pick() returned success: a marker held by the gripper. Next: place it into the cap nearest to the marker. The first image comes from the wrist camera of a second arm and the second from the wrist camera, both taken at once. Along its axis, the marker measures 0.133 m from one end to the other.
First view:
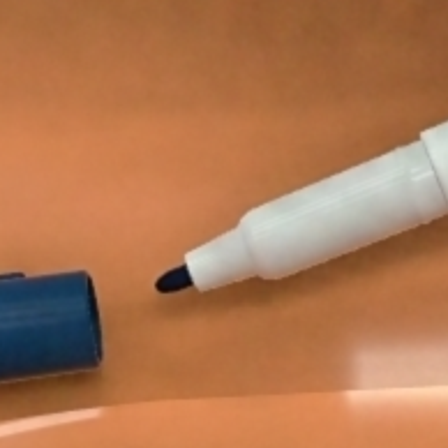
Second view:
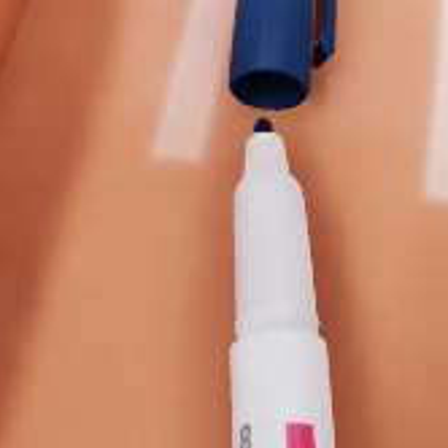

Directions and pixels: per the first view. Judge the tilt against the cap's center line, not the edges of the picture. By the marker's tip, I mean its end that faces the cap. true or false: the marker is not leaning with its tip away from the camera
false
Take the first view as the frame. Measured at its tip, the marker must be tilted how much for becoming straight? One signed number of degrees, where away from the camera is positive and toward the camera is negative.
-7.3°
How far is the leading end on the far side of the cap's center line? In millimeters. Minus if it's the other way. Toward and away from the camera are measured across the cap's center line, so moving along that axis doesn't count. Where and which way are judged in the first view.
-4.0
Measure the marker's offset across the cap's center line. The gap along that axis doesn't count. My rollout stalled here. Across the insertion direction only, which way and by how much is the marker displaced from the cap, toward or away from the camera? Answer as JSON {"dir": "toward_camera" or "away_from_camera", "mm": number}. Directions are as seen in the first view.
{"dir": "toward_camera", "mm": 4.0}
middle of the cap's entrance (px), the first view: [94, 319]
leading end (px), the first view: [155, 288]
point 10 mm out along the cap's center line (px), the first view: [185, 307]
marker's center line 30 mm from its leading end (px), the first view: [414, 184]
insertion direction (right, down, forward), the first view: [-0.99, 0.13, -0.05]
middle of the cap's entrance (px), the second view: [268, 90]
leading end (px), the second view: [262, 118]
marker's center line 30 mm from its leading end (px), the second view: [277, 327]
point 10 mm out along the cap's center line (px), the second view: [263, 154]
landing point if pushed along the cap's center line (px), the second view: [266, 71]
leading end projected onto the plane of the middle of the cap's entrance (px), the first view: [87, 296]
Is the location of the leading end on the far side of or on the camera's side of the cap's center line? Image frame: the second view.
camera's side
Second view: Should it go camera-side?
No.
